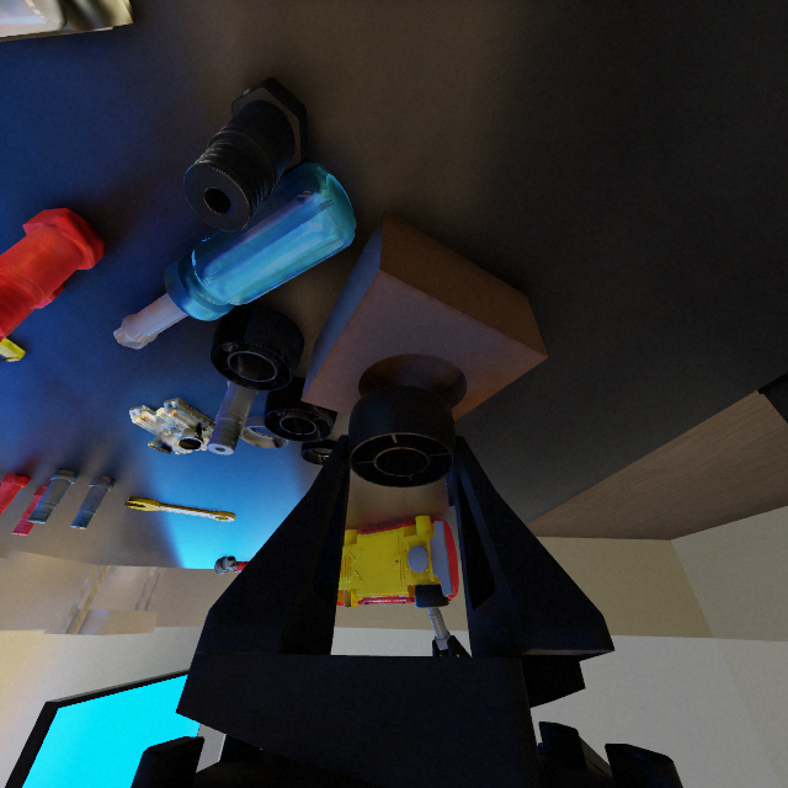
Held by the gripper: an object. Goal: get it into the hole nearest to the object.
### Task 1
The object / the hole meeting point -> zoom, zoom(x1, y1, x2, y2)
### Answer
zoom(270, 300, 500, 530)
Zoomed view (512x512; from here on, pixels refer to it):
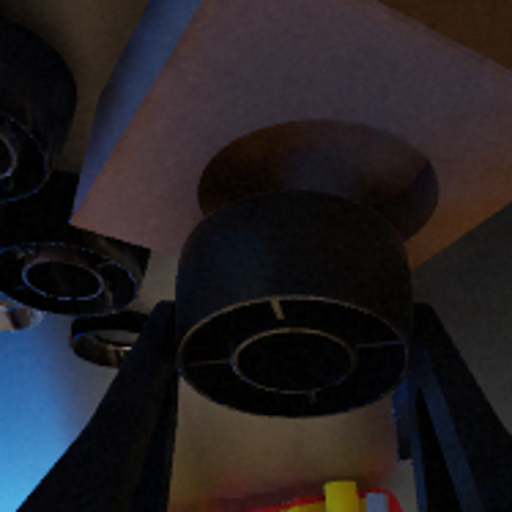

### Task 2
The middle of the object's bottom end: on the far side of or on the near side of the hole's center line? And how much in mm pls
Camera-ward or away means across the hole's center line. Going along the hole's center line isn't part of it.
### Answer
9 mm to the far side

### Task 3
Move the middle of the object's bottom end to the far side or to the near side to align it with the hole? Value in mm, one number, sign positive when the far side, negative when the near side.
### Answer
-9

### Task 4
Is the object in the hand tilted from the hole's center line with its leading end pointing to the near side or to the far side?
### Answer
Far side

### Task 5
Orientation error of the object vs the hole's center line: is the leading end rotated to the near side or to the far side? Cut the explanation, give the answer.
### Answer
Far side
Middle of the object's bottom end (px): [293, 266]
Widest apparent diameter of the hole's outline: 241 px
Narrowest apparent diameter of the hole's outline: 145 px
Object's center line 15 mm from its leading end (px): [293, 328]
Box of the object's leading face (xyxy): [179, 187, 407, 329]
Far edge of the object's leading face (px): [294, 329]
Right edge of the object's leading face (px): [406, 265]
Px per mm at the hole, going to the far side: 2.9
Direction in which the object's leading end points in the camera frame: [0.01, -0.74, 0.68]
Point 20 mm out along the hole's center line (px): [318, 287]
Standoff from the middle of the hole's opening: 10 mm
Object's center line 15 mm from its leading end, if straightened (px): [292, 333]
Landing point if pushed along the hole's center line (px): [293, 226]
